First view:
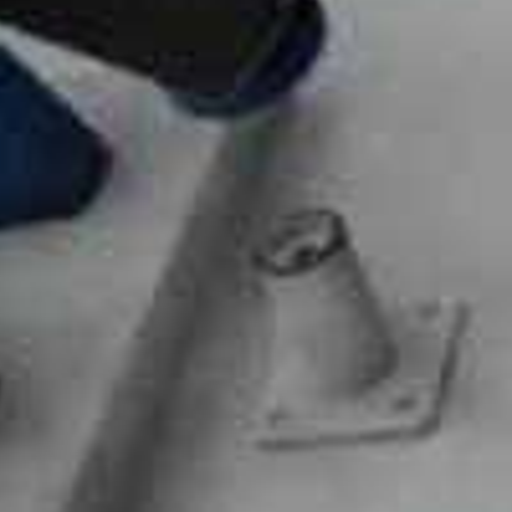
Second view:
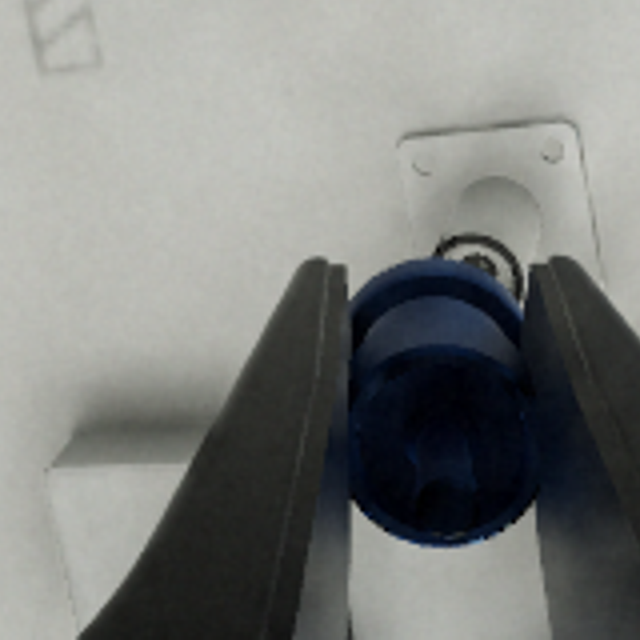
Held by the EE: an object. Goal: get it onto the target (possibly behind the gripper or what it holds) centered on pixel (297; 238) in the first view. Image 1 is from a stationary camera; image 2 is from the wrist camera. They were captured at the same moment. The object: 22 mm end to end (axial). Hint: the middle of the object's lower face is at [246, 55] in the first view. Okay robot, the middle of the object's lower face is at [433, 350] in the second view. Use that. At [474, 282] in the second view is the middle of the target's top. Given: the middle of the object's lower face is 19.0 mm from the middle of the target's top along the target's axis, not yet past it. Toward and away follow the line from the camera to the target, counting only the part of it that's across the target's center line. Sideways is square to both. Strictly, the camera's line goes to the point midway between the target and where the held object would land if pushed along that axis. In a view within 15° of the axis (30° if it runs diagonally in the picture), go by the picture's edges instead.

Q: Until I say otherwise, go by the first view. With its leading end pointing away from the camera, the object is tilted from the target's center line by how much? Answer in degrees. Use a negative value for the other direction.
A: 11.5
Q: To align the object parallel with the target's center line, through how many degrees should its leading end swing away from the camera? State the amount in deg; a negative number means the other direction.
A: -11.5
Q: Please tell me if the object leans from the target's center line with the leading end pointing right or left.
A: Right
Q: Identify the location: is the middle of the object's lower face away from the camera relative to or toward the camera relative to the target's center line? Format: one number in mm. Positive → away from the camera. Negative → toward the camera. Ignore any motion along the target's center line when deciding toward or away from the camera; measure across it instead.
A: -1.6
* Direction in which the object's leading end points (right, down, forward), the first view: [0.27, 0.59, 0.76]
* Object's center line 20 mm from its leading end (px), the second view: [447, 492]
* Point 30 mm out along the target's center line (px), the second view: [406, 467]
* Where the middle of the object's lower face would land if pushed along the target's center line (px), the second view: [472, 251]
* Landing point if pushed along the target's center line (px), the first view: [326, 236]
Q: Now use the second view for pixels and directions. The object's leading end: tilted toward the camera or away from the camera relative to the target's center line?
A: Away
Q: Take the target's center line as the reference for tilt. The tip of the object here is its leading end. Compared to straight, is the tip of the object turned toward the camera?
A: No
